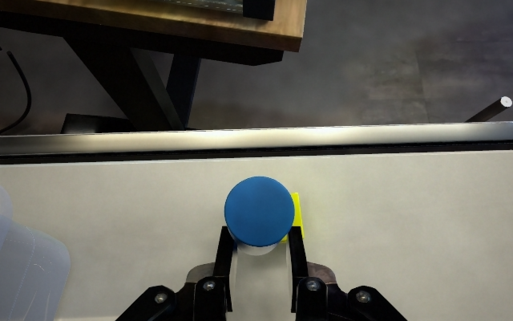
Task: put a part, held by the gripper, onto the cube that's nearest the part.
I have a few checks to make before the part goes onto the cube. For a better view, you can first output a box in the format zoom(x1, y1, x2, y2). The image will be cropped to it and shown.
zoom(180, 130, 330, 280)
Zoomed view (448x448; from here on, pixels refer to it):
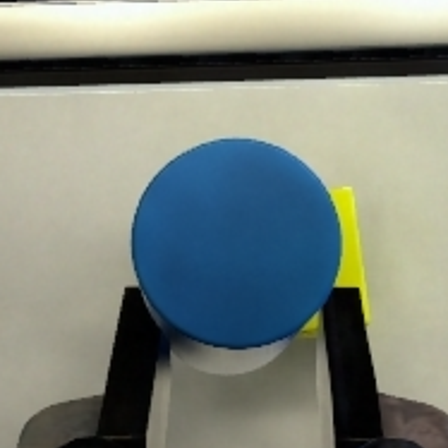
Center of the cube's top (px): (293, 261)
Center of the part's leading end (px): (226, 295)
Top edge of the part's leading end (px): (226, 219)
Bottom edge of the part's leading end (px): (226, 375)

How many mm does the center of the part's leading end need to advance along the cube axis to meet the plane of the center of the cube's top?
Unclear from nearly end-on: about 0 to 8 mm. A side view would help.
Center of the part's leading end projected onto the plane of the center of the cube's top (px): (225, 297)

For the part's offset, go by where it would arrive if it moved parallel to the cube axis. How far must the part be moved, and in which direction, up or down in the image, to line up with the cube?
7.1 mm up

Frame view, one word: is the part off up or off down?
down

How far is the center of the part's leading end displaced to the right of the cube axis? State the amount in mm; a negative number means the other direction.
-13.5

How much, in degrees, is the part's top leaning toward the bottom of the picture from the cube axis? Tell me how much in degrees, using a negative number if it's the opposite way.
-1.4
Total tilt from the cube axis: 1.4°
